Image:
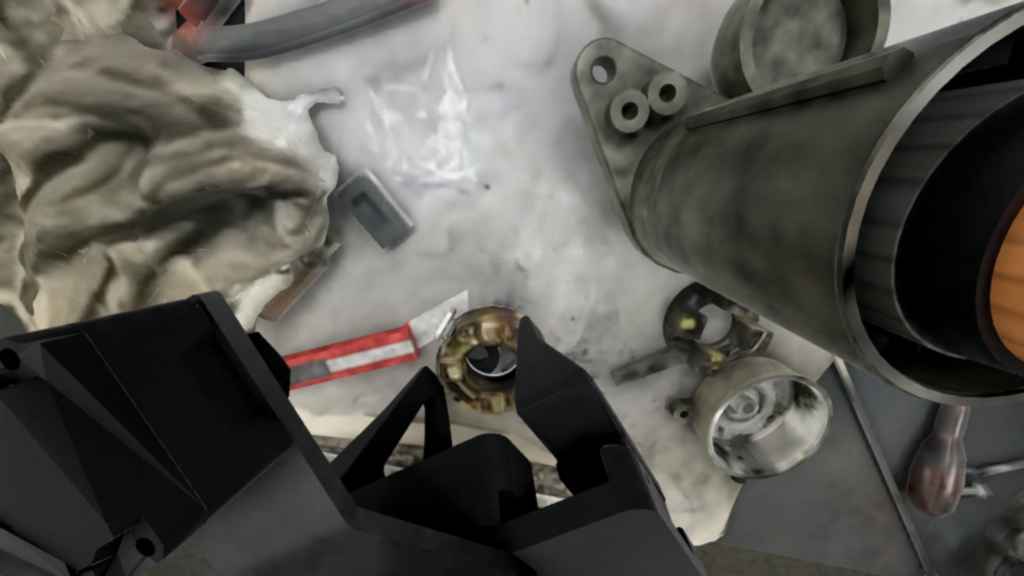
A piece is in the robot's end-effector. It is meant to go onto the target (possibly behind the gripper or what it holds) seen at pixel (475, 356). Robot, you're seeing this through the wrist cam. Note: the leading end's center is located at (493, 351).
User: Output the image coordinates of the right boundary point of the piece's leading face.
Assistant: (543, 355)

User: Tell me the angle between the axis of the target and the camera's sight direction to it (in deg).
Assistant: 27.2

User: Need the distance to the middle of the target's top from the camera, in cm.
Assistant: 20.6 cm

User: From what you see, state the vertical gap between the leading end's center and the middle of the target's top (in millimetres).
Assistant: 6

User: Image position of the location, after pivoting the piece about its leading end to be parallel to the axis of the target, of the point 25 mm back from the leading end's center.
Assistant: (492, 376)

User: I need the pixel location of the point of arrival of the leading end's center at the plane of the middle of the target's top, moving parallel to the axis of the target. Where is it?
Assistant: (493, 346)

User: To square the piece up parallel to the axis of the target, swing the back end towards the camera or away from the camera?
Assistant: towards

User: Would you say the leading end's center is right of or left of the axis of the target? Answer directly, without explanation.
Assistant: right

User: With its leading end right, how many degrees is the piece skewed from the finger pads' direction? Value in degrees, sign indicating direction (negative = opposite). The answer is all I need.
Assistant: -0.6

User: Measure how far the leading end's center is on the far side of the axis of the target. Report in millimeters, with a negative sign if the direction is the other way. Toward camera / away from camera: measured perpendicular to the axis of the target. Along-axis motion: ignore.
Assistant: -7
